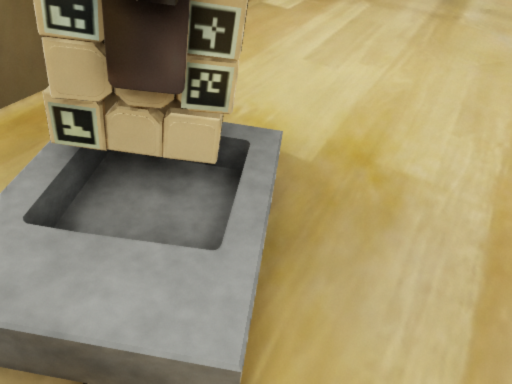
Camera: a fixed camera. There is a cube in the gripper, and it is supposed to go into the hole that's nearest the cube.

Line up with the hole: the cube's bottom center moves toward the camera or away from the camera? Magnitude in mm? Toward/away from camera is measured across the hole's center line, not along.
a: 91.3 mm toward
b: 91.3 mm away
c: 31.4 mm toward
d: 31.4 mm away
c
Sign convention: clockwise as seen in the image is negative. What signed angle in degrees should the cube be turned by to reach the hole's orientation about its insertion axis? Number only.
-7
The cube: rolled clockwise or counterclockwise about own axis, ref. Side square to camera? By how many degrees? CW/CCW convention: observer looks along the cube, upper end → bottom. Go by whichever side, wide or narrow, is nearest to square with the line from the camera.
clockwise, 12 degrees
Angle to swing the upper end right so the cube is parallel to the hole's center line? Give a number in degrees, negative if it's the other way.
-4
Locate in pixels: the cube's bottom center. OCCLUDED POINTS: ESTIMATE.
[151, 115]
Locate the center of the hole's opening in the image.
[152, 175]
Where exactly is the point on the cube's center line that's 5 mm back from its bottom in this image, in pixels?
[151, 104]
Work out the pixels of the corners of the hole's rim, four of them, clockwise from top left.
[104, 117], [251, 140], [219, 256], [18, 222]
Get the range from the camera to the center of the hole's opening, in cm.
14.7 cm
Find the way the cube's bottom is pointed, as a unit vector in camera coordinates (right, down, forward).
[-0.16, 0.75, 0.64]
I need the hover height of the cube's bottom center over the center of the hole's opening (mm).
4.6 mm
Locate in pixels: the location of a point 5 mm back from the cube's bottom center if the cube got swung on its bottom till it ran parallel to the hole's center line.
[150, 104]
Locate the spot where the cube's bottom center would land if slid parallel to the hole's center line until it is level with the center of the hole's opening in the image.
[152, 125]
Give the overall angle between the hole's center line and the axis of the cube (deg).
4 degrees
